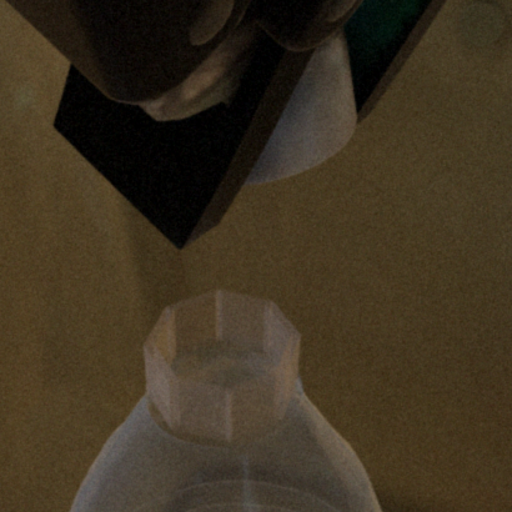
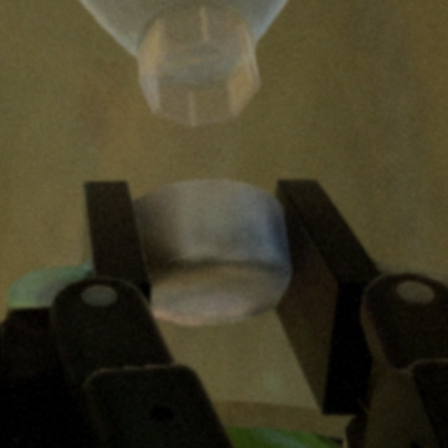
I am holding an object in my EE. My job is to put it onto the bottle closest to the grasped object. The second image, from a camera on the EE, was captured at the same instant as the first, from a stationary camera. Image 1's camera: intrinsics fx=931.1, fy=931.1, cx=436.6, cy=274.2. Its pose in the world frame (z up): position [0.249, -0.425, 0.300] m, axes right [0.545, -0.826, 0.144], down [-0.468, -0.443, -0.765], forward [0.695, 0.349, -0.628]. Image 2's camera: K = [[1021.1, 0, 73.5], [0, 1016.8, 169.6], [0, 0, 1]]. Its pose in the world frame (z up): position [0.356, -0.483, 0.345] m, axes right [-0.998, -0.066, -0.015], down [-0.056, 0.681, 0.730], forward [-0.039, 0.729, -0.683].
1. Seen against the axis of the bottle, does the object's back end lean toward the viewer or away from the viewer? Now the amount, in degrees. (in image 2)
away, 13°

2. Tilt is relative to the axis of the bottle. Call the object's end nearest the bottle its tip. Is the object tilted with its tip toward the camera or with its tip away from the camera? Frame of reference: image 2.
It's tilted 13° with its tip toward the camera.

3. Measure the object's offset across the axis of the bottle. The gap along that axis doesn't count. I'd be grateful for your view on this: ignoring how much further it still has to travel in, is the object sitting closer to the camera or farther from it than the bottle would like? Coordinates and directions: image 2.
closer

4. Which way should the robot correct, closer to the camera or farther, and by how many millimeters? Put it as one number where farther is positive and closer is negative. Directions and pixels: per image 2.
+2.3 mm
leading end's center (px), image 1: [248, 137]
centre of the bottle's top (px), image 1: [223, 339]
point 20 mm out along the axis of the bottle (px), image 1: [223, 234]
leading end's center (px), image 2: [199, 218]
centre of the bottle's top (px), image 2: [199, 85]
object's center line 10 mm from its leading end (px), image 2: [205, 272]
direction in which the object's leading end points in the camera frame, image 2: [-0.02, -0.86, 0.51]
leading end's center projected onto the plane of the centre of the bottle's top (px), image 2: [187, 77]
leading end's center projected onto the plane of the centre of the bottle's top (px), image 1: [244, 335]

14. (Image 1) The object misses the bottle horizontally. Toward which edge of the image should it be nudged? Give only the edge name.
left

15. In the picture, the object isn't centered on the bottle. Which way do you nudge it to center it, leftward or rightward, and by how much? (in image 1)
Leftward, 3.1 mm

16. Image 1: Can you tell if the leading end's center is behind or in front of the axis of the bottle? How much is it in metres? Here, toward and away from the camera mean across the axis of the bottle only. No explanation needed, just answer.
behind, 0.0008 m

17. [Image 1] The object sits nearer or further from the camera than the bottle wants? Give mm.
Further, 0.8 mm.
